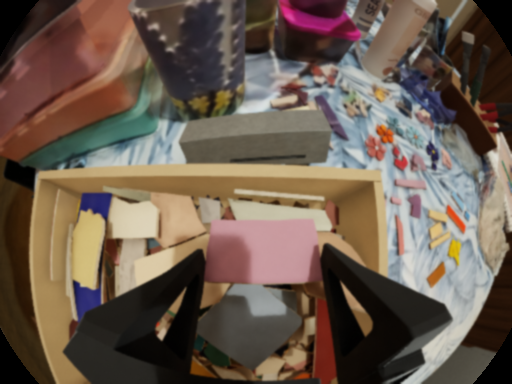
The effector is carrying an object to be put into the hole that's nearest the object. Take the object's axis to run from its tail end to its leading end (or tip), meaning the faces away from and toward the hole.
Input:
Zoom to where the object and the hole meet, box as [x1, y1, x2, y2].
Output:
[140, 100, 380, 340]
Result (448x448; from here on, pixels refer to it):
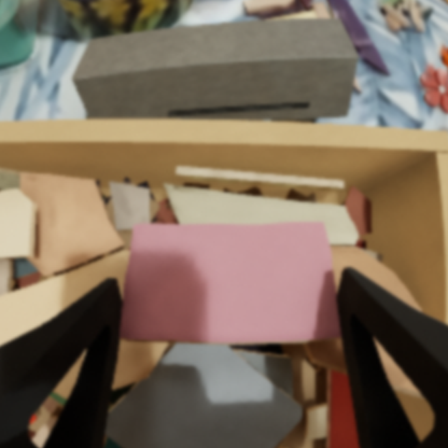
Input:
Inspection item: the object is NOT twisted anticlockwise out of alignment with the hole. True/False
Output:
True
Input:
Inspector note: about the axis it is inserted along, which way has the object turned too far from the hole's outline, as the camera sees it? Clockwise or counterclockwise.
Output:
clockwise
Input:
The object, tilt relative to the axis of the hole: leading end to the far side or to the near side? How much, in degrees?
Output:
1° to the near side
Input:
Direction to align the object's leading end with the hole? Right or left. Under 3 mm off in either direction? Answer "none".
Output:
Right
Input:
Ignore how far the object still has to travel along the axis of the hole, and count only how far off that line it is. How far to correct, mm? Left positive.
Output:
-5 mm
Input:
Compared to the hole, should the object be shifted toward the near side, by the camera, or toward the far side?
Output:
Toward the far side, 7 mm.
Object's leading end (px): (228, 225)
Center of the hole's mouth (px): (237, 109)
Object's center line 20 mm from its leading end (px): (229, 277)
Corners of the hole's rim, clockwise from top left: (166, 111), (309, 102), (308, 108), (167, 117)
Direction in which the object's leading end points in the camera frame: [0.01, -0.79, 0.61]
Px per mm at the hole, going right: 2.0
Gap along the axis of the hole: 69 mm
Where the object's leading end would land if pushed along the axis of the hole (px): (227, 97)
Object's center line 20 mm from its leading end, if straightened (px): (228, 277)
